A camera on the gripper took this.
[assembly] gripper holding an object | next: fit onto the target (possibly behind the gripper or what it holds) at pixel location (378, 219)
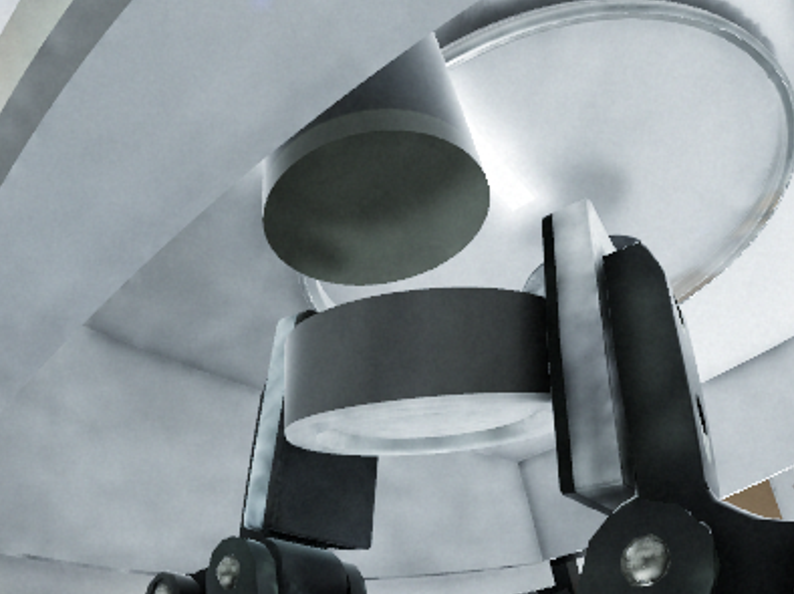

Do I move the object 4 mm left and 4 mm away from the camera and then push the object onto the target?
Not yet. Swing the object's rear end 7° right and 9° towards the camera, pivoting on its leading end. Then make that move, and slide it straight on.
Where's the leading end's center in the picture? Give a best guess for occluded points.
[429, 345]
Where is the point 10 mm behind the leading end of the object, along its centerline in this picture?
[435, 414]
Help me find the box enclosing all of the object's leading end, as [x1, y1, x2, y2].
[285, 287, 571, 382]
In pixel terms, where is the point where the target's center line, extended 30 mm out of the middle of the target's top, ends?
[406, 373]
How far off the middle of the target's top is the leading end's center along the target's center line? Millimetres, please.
28 mm
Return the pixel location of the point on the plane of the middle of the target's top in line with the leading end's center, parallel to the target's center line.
[398, 201]
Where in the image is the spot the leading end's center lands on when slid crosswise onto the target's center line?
[404, 362]
